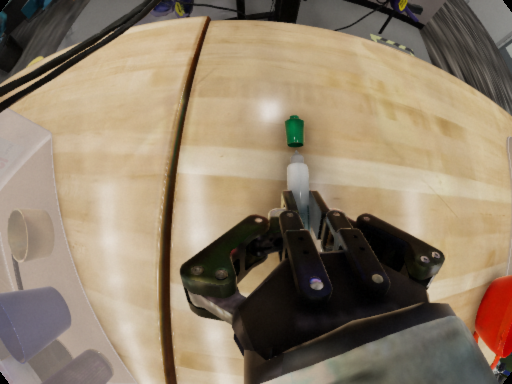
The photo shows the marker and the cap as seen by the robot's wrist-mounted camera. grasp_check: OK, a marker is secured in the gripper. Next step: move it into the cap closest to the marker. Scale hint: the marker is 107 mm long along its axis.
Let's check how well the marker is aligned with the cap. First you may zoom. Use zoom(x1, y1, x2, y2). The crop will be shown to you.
zoom(240, 130, 340, 230)
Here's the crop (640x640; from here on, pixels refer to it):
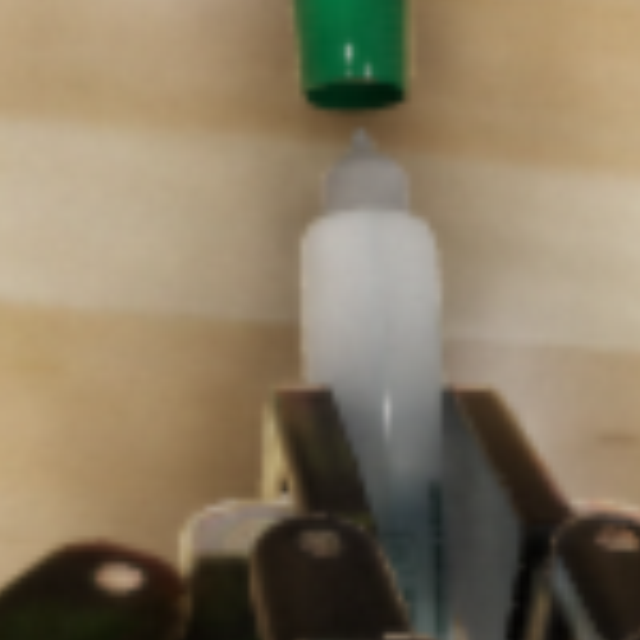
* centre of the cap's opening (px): (354, 95)
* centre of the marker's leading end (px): (359, 130)
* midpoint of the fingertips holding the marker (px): (376, 455)
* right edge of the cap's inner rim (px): (404, 94)
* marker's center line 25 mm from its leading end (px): (371, 303)
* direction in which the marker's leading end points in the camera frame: [0.01, -0.96, 0.29]
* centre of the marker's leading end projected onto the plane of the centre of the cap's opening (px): (358, 90)
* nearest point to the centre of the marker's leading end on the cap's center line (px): (356, 135)

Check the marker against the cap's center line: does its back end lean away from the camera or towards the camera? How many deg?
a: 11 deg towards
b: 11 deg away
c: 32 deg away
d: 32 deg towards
a

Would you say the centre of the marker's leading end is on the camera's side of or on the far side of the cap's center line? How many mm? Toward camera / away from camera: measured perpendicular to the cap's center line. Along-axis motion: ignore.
Unclear from this view: probably between 12.0 mm to the camera's side and 0.0 mm. I'd look again from closer, or from another side.
